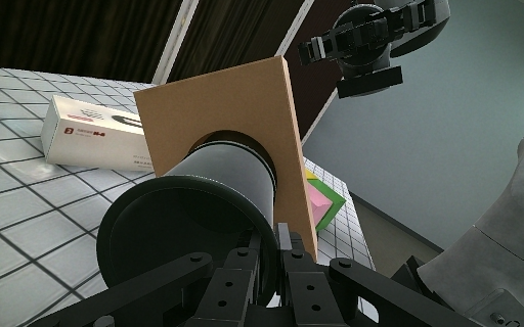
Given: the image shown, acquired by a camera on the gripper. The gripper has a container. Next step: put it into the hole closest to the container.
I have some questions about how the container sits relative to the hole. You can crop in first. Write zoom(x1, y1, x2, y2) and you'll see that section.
zoom(110, 90, 330, 310)
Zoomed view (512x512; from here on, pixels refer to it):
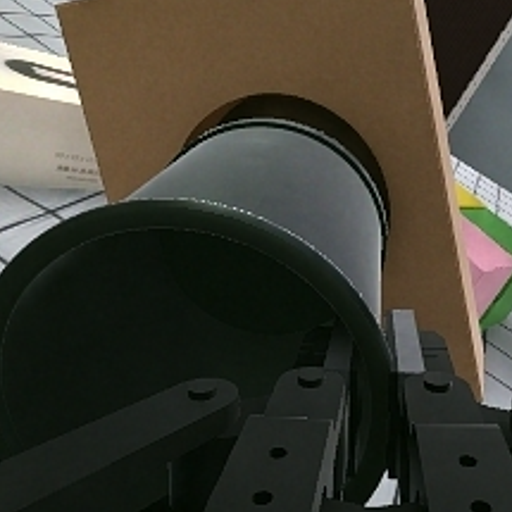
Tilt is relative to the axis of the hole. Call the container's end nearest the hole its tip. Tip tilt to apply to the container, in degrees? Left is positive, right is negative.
-9°
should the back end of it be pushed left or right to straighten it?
left
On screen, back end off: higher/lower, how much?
Lower, 4°
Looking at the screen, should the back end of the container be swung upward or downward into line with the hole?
upward
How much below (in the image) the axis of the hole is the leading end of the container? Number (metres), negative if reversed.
0.0055
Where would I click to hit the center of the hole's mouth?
(276, 208)
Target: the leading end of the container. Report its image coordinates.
(269, 233)
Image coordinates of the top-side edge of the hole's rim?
(273, 93)
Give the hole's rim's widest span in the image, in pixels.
230
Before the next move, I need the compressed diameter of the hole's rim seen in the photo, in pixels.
210
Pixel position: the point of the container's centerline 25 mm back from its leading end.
(254, 263)
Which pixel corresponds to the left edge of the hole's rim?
(170, 202)
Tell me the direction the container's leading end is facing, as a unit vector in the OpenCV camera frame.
[0.05, -0.28, 0.96]
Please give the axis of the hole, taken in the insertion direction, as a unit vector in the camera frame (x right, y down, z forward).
[0.21, -0.21, 0.95]
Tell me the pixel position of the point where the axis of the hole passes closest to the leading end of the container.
(264, 218)
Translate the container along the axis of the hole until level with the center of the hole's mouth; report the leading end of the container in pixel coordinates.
(280, 223)
